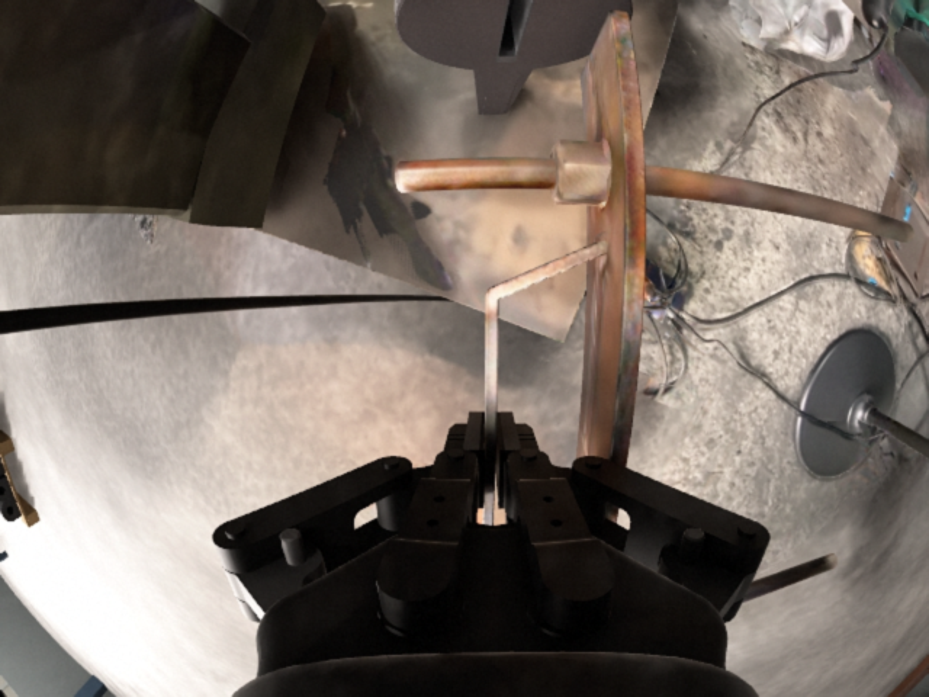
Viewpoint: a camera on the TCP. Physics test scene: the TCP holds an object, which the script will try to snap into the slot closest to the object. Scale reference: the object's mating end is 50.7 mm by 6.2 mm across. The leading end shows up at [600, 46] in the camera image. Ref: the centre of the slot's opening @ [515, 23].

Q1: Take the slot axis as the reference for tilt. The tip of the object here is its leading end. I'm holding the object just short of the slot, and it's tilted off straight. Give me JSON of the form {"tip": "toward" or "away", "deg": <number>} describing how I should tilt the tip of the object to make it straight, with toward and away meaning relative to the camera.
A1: {"tip": "toward", "deg": 2}

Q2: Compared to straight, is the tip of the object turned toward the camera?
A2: No

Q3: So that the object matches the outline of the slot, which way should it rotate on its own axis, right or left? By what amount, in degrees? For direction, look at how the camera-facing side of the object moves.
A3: 5° right

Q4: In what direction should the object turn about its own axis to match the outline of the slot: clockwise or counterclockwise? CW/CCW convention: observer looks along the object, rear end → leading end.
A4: clockwise

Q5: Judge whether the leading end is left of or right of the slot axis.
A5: right

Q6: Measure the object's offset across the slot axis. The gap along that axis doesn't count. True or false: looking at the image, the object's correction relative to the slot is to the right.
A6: False

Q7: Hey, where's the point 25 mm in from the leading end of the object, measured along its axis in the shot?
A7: [607, 107]

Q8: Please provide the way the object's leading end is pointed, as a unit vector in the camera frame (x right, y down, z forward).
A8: [-0.01, -0.98, -0.20]

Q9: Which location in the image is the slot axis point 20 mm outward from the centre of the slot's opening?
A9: [521, 70]

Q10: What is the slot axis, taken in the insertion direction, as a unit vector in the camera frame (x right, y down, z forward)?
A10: [-0.08, -0.97, -0.21]

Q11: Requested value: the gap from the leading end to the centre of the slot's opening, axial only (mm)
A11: 10

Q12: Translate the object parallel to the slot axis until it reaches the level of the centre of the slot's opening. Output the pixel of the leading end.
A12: [596, 24]

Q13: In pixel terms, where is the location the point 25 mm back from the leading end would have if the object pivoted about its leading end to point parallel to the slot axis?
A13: [611, 108]

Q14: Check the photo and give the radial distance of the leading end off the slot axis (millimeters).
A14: 29
